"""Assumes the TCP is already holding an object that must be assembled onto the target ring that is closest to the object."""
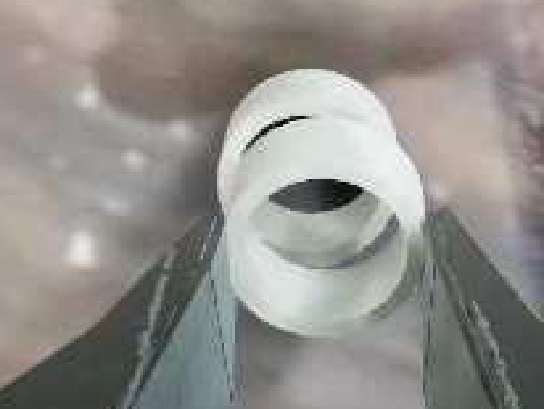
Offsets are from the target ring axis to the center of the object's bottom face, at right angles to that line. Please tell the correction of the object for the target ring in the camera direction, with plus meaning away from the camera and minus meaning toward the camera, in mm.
+2 mm

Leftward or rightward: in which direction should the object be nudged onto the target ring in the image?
Leftward

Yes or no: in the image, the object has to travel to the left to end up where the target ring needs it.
Yes

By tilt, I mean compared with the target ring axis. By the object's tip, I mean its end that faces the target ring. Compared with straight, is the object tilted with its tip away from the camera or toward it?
It's tilted with its tip toward the camera.

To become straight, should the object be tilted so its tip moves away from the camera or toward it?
It should be tilted so its tip moves away from the camera.

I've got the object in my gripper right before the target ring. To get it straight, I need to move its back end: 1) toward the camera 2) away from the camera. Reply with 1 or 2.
1
